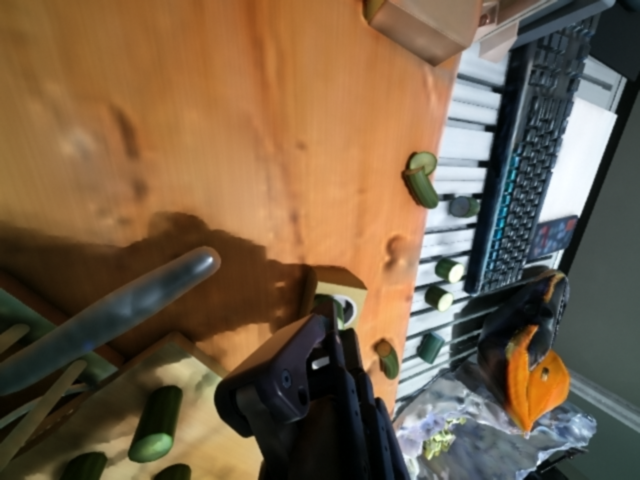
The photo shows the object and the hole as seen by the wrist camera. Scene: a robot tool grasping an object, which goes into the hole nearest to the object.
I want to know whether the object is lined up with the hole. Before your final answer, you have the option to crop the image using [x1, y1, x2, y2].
[290, 260, 390, 360]
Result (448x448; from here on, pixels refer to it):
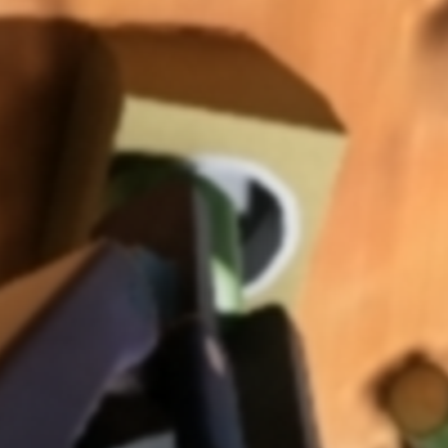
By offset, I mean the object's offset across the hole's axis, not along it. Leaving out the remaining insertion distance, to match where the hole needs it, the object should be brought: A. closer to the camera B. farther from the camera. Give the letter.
B
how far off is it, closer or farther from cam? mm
closer, 7.2 mm
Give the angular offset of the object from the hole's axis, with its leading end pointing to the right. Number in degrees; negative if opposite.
+9
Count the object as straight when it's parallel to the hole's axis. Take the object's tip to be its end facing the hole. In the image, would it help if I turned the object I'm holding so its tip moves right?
No
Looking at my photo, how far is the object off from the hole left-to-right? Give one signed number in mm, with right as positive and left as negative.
-9.2 mm
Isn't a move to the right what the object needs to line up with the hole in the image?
Yes
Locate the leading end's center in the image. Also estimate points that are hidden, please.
(164, 225)
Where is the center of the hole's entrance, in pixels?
(210, 234)
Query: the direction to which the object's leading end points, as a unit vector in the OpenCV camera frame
[0.06, -0.32, 0.94]
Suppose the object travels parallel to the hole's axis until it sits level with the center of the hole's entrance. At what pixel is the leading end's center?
(162, 215)
